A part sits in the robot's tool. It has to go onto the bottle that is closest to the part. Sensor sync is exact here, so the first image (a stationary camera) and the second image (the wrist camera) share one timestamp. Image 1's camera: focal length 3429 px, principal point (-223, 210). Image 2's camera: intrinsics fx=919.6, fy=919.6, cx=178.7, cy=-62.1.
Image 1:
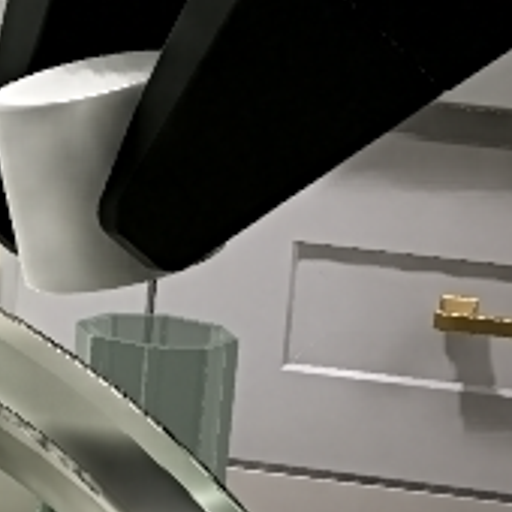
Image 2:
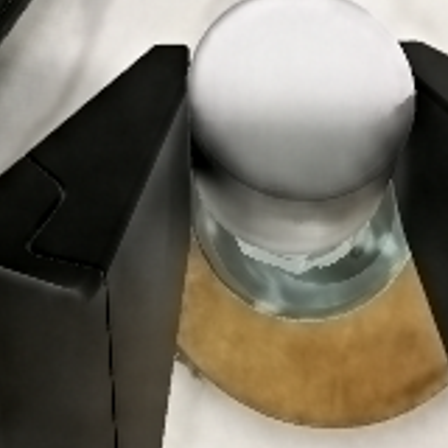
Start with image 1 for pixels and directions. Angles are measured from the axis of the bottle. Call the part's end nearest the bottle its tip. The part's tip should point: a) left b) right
a
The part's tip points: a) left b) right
b
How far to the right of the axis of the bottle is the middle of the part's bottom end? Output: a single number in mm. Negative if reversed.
-3.9
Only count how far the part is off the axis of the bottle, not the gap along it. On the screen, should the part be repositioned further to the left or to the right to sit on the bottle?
It should be repositioned further to the right.
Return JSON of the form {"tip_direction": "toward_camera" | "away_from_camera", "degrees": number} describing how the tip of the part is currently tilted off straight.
{"tip_direction": "away_from_camera", "degrees": 4}
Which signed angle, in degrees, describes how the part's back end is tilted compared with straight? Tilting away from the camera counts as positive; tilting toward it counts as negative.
-4°
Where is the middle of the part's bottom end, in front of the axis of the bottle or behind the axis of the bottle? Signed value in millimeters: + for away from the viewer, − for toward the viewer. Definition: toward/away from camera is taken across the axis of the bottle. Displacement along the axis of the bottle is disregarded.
-2.4
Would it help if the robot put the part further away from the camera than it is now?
Yes
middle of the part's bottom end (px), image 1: (127, 260)
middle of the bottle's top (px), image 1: (157, 330)
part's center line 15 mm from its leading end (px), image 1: (97, 130)
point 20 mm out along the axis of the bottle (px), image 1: (172, 153)
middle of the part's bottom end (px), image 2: (288, 155)
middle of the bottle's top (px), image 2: (291, 196)
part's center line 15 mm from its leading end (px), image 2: (296, 106)
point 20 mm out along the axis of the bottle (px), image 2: (280, 194)
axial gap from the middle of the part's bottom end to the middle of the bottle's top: 8.0 mm
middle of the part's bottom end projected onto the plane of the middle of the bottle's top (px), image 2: (292, 158)
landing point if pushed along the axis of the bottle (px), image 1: (121, 331)
